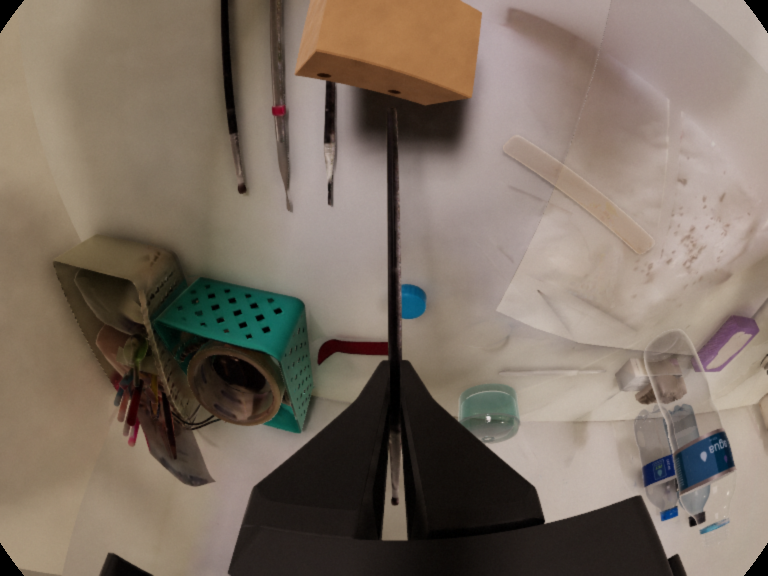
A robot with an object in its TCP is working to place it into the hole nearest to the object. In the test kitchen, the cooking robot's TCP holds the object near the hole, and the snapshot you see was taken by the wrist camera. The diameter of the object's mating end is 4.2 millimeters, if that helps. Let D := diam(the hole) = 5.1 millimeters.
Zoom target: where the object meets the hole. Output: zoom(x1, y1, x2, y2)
zoom(300, 60, 430, 190)
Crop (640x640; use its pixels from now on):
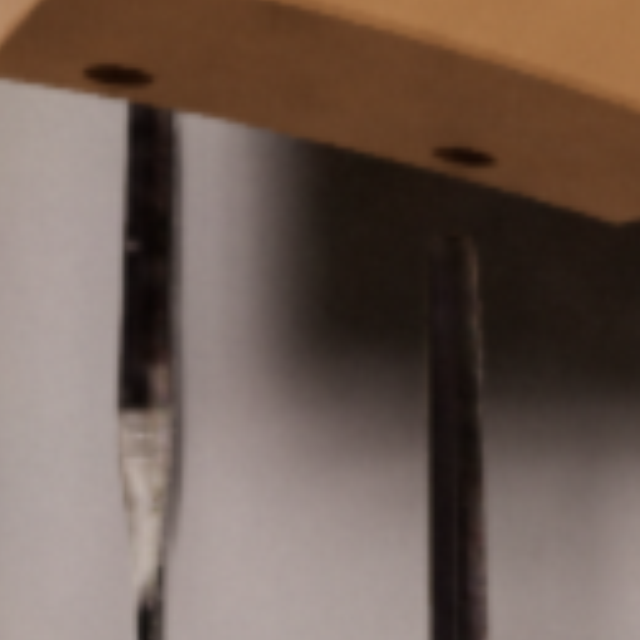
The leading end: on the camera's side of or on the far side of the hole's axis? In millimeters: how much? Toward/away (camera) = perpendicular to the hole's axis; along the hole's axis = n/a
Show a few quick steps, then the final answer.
Leading end at (451, 236), hole at (463, 156)
Gap along the axis ≈ 7.3 mm
Pushed straight in, it lands at (464, 149)
Its miss has a component of 7.4 px towards the camera
Scale that way ≈ 3.3 px/mm
Offset = 7.4 / 3.3 = 2.2 mm
Answer: 2.2 mm to the camera's side
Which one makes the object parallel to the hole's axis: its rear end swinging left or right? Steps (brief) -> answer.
Leading end at (451, 236)
20 mm back along its center line: (455, 475)
If it were straight, that would be at (413, 483)
The difference has a component of 40.2 px right
At about 13.39 px/mm, that's 40.2 / 13.39 = 3.0 mm
Its rear end leans asin(3.0 / 20) = 9° that way, so its leading end points left
Answer: Left
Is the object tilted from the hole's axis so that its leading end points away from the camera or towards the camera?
Away
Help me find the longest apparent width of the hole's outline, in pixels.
66
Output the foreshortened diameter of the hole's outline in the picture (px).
17
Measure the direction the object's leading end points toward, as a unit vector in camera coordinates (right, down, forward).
[-0.01, -0.99, -0.10]
